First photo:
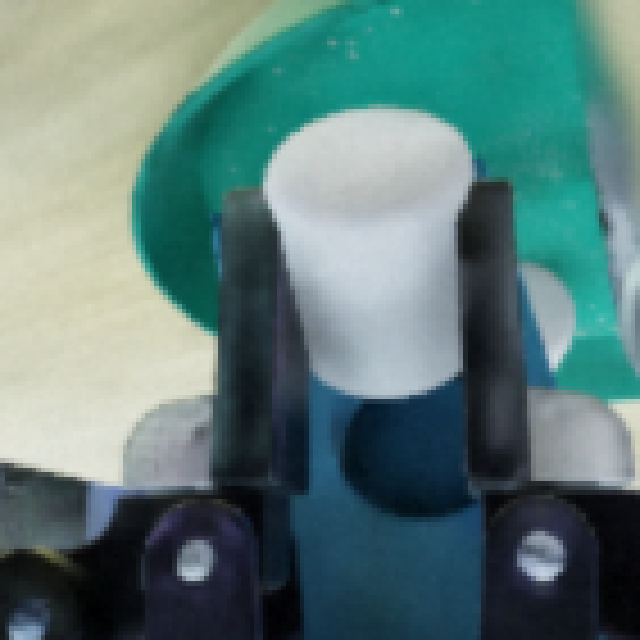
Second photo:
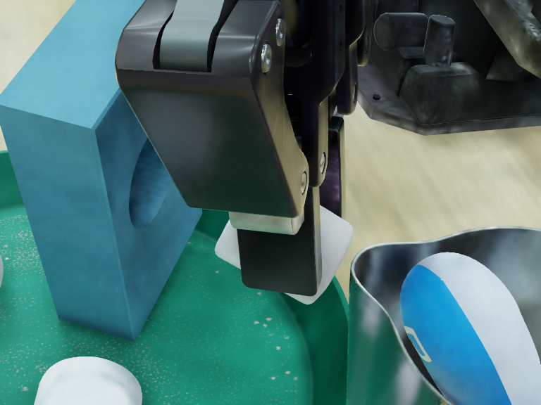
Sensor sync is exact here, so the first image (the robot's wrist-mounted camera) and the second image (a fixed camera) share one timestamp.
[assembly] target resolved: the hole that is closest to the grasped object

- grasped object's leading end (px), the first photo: [391, 332]
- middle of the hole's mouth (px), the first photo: [421, 424]
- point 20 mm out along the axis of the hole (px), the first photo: [417, 387]
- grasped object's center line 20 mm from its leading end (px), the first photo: [377, 231]
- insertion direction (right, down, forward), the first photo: [0.06, 0.47, 0.88]
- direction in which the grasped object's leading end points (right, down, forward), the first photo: [0.10, 0.76, 0.64]
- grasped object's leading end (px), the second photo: [235, 210]
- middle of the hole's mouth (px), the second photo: [153, 176]
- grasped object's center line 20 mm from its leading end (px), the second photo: [295, 245]
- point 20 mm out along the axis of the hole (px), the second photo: [218, 194]
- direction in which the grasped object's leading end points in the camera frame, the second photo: [-0.86, -0.50, -0.06]
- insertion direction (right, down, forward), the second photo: [-0.94, -0.25, 0.21]
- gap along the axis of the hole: 24.2 mm
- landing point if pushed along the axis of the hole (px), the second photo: [158, 189]
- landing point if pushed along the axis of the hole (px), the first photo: [399, 383]
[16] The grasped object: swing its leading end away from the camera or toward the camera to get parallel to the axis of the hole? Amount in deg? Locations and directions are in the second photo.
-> 16 degrees away
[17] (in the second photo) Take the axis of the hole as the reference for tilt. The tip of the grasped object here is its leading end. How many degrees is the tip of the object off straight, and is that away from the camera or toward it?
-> 16°, toward the camera
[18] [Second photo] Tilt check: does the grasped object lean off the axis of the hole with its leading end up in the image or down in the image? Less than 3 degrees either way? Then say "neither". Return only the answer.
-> up
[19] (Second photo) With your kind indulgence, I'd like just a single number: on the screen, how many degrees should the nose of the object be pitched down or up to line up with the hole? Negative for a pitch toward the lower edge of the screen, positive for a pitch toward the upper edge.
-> -15°
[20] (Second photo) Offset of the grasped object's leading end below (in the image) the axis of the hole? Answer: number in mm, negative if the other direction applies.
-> 3.3
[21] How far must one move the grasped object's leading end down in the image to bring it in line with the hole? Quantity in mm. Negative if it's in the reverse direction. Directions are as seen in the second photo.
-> -3.3
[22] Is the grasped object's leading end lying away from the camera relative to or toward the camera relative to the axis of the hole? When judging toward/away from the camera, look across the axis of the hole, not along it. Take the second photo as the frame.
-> away
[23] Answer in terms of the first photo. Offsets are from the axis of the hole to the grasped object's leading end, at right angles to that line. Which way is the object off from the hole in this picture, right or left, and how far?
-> Left, 3.0 mm
